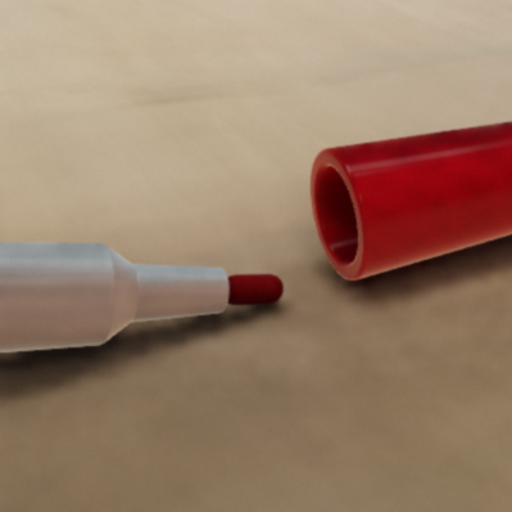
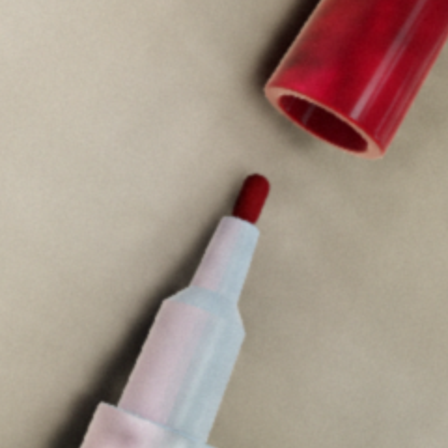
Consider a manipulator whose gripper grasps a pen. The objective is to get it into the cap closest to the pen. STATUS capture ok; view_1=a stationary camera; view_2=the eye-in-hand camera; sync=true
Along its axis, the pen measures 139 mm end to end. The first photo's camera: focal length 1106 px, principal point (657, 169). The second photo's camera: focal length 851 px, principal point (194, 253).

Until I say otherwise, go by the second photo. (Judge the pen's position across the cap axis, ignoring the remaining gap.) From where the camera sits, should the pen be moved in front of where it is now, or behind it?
in front
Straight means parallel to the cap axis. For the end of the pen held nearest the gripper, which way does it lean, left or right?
right
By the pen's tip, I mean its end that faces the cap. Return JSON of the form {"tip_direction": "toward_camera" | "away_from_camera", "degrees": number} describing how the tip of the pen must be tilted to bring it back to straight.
{"tip_direction": "toward_camera", "degrees": 10}
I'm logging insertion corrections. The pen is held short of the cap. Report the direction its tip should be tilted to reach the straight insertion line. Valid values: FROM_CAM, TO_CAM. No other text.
TO_CAM
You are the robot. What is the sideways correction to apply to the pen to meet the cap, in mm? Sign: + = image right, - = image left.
+3 mm
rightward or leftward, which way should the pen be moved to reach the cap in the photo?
rightward
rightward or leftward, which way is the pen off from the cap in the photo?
leftward
